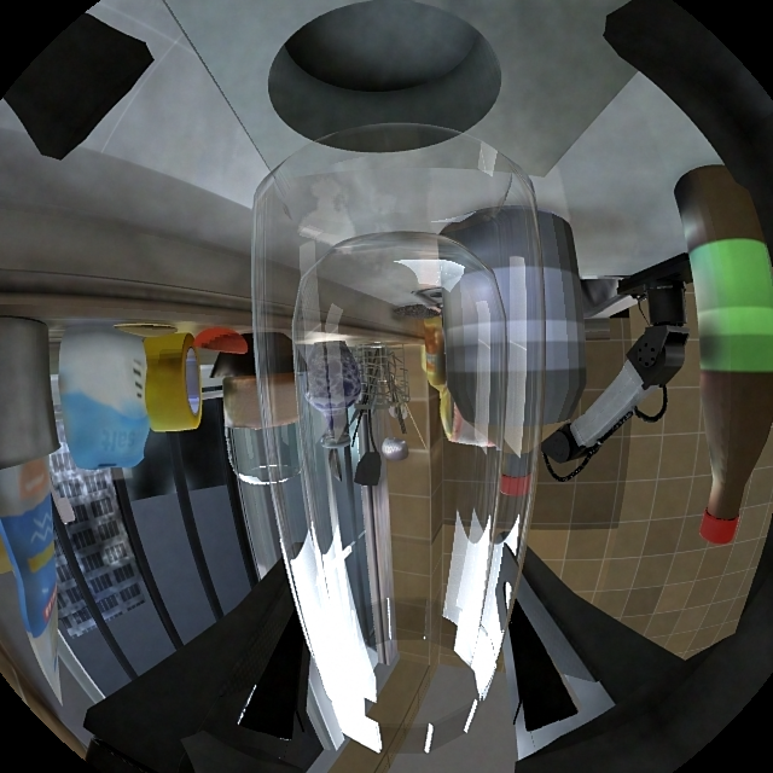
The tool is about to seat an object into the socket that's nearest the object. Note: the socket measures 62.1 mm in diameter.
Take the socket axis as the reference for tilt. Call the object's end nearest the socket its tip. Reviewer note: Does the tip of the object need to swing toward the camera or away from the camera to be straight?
The tip needs to swing 5° away from the camera.
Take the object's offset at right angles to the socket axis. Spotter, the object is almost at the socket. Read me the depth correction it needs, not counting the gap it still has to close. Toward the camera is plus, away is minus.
-2.7 mm
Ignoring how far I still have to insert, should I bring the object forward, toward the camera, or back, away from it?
I should bring it back.
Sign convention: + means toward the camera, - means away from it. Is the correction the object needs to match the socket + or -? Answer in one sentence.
The correction is -.
